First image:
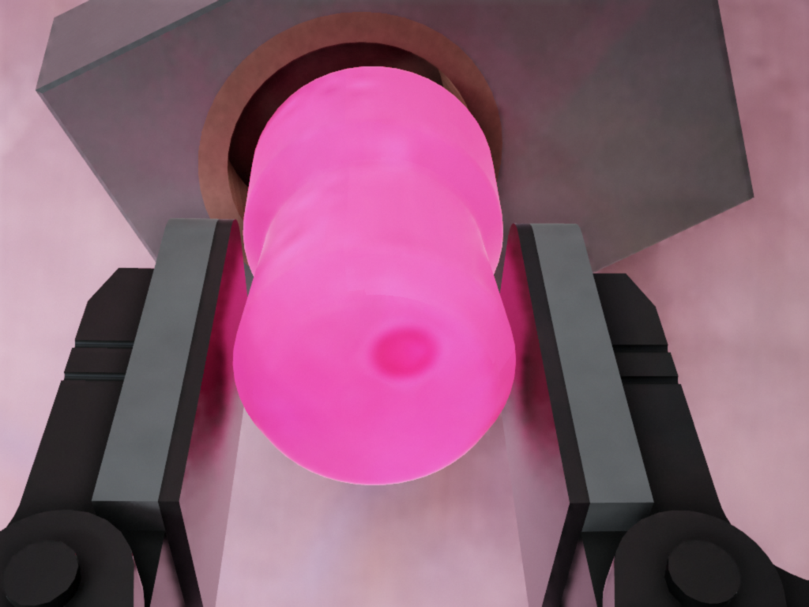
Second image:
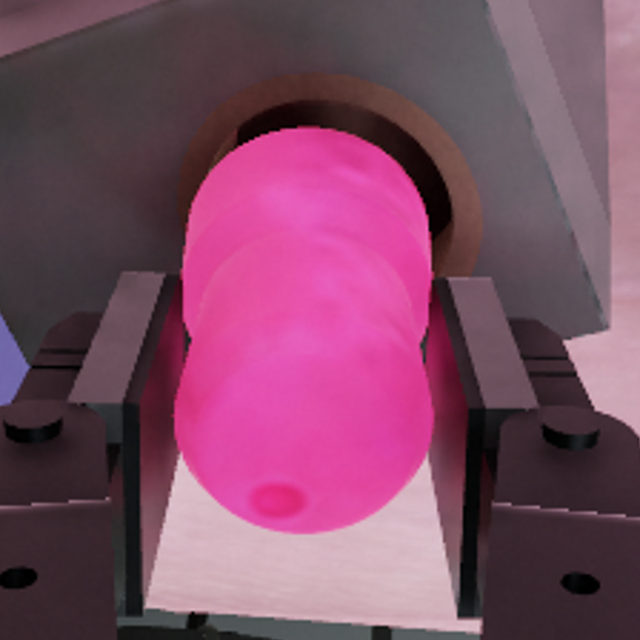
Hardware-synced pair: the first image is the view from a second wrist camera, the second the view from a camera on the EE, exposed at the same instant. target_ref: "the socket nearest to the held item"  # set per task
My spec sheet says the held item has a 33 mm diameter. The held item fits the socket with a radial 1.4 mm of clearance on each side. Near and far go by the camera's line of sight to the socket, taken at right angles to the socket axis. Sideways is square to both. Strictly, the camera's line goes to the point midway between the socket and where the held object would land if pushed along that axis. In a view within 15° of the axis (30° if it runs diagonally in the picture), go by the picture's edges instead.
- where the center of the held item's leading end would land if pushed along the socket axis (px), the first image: (367, 163)
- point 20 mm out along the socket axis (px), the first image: (384, 234)
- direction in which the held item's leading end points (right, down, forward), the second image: [-0.01, -0.42, 0.91]
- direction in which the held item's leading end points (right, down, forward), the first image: [-0.03, -0.56, 0.83]
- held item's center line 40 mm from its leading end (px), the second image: (304, 403)
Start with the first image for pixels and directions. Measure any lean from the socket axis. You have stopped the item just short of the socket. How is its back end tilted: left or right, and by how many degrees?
Left, 10°
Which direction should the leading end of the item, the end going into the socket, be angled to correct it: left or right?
left
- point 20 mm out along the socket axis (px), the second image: (296, 288)
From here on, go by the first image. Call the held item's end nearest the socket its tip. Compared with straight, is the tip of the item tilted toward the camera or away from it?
The tip is tilted 4° away from the camera.
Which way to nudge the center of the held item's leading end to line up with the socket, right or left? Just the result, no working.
left
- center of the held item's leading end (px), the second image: (308, 230)
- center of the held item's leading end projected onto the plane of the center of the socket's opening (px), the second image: (314, 216)
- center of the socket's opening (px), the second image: (326, 216)
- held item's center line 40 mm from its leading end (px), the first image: (374, 348)
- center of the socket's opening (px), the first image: (355, 166)
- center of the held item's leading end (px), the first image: (373, 176)
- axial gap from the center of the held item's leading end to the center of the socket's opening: 4.1 mm
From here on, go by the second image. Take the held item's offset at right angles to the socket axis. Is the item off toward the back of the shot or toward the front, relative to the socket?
Toward the back
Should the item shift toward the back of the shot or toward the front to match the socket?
Toward the front
